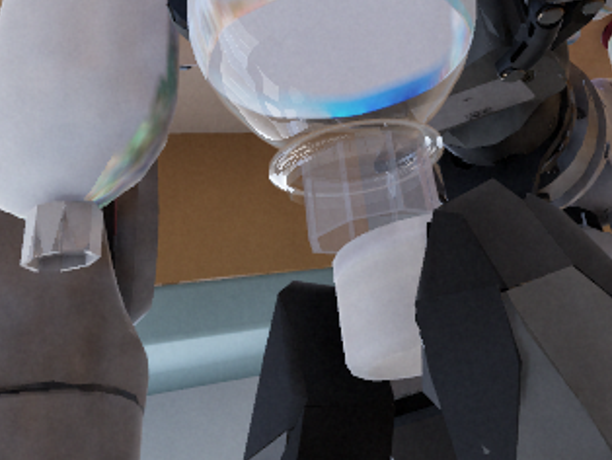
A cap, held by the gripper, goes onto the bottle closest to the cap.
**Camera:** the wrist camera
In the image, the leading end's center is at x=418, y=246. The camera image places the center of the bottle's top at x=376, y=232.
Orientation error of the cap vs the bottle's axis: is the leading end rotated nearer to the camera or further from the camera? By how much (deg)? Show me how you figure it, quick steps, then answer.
Leading end at x=418, y=246
10 mm back along its center line: x=430, y=307
If it were straight, that would be at x=430, y=308
The difference has a component of 0.7 px nearer to the camera
At about 1.07 px/mm, that's 0.7 / 1.07 = 0.7 mm
Its back end leans asin(0.7 / 10) = 4° that way, so its leading end points further from the camera
Answer: further, 4°
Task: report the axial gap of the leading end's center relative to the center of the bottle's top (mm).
3.8 mm
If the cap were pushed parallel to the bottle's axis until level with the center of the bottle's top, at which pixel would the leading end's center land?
x=414, y=224
